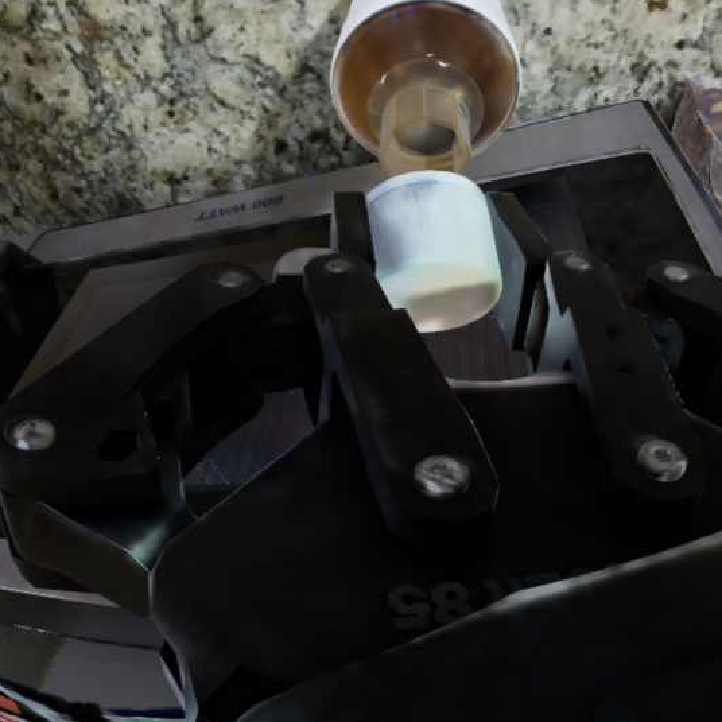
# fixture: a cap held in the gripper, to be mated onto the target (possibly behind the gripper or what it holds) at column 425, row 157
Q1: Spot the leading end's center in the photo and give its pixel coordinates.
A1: (423, 213)
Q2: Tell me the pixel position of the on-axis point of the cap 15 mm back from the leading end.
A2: (428, 266)
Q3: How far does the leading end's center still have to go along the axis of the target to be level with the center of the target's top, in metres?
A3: 0.028 m
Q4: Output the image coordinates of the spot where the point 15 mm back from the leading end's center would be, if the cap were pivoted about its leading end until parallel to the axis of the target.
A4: (422, 250)
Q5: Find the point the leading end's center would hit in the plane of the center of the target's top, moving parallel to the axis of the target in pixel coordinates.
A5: (423, 156)
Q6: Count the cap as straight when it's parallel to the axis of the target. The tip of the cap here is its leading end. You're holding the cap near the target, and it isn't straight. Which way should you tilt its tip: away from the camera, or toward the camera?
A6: away
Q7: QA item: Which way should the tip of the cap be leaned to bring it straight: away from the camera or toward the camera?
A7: The tip should be leaned 19.0° away from the camera.
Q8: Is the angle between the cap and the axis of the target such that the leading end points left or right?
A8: left
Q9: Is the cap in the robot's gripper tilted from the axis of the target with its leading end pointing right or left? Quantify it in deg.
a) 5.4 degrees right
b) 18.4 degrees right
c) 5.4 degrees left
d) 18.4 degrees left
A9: c
